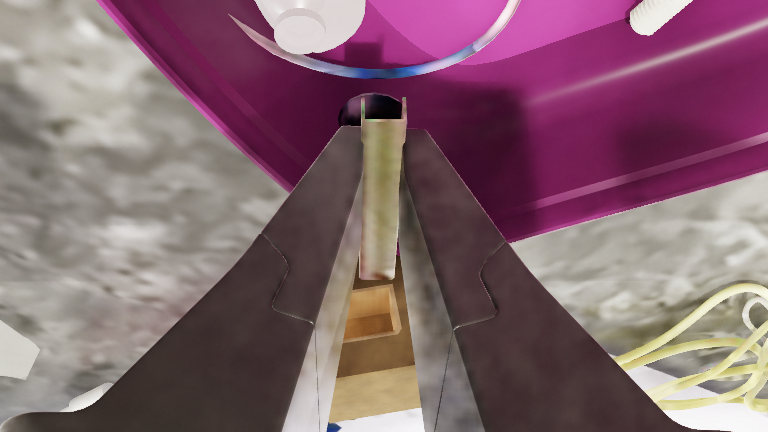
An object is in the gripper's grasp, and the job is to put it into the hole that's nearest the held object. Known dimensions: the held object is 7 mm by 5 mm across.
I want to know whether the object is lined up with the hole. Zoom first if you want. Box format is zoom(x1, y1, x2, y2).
zoom(230, 150, 480, 400)
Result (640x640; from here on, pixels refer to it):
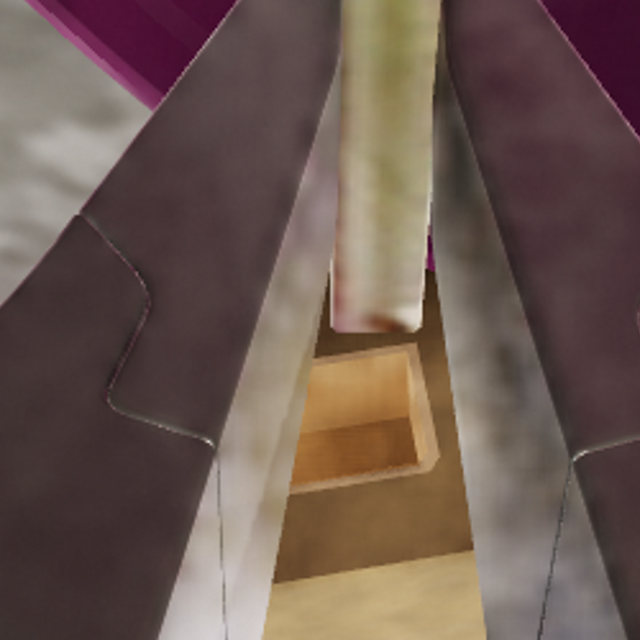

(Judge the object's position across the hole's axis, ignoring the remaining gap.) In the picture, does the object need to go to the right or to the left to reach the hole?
It needs to go to the left.

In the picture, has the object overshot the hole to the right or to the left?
It has overshot to the right.

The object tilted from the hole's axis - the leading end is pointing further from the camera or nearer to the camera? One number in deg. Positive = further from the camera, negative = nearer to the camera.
2

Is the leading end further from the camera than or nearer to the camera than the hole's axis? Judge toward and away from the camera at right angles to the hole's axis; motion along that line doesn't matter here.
Further

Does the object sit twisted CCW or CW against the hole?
It sits twisted 9° CW.

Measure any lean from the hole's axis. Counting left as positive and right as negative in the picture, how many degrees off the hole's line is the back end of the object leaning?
-3°

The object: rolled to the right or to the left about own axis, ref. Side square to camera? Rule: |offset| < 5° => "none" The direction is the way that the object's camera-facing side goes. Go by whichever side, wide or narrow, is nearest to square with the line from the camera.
none

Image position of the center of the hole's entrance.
x=341, y=418

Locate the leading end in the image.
x=375, y=304

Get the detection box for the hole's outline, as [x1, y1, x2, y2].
[255, 351, 430, 488]

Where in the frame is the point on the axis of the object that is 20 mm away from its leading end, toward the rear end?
x=382, y=160

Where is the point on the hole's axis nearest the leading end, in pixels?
x=337, y=369
